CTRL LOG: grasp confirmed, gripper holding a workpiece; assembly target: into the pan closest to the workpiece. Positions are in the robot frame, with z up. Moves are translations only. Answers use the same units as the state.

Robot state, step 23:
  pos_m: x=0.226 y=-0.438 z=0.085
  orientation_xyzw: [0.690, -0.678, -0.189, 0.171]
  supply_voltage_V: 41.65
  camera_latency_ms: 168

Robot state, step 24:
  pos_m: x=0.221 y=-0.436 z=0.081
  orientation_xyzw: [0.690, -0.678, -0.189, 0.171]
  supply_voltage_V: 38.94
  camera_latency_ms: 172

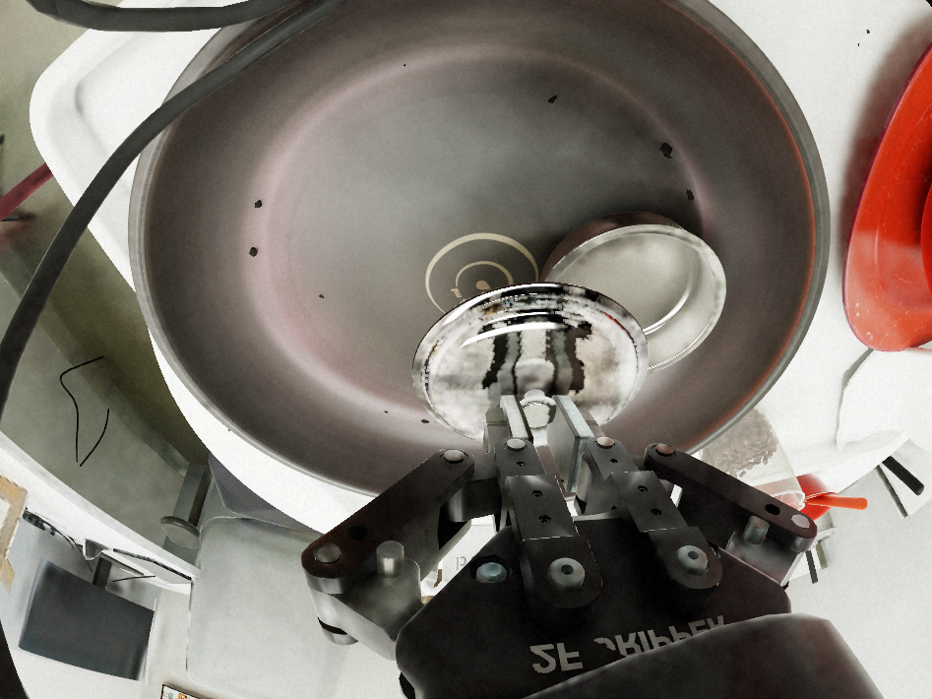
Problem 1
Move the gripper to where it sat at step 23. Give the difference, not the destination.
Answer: x=0.005 y=-0.002 z=0.004
